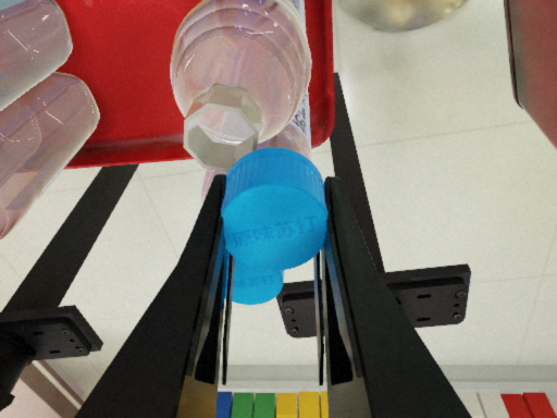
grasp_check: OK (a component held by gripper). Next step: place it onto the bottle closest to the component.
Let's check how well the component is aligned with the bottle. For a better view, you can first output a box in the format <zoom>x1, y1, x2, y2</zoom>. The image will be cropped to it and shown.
<zoom>150, 50, 480, 380</zoom>
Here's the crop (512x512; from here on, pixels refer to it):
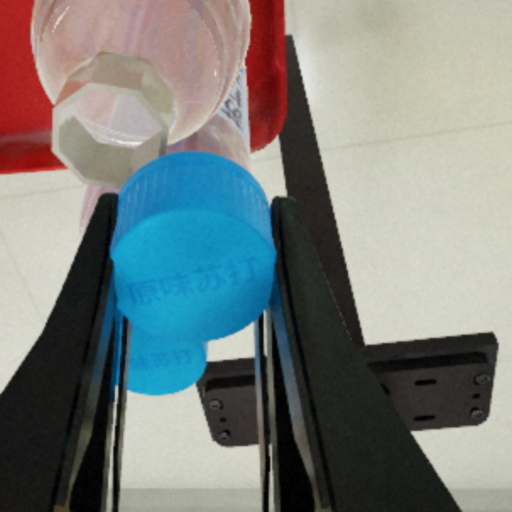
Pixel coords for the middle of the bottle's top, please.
(109, 139)
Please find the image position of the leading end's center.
(191, 222)
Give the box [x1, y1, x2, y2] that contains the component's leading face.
[112, 151, 270, 284]
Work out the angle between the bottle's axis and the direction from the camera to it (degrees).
30°
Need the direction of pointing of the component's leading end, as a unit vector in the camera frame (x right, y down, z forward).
[-0.02, -0.57, 0.82]
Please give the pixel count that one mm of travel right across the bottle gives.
4.9
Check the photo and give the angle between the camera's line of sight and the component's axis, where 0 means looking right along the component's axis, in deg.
32°
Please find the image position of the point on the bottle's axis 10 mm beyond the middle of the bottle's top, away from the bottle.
(102, 164)
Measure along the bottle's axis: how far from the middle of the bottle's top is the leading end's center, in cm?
1.49 cm
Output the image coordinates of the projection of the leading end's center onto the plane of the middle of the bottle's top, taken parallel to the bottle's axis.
(194, 182)
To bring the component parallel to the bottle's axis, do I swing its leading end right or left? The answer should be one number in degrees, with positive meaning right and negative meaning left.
2
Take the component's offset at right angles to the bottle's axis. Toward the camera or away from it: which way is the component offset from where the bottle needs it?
Away
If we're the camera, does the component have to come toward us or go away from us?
toward us
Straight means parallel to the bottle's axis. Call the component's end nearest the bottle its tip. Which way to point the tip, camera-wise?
Toward the camera.
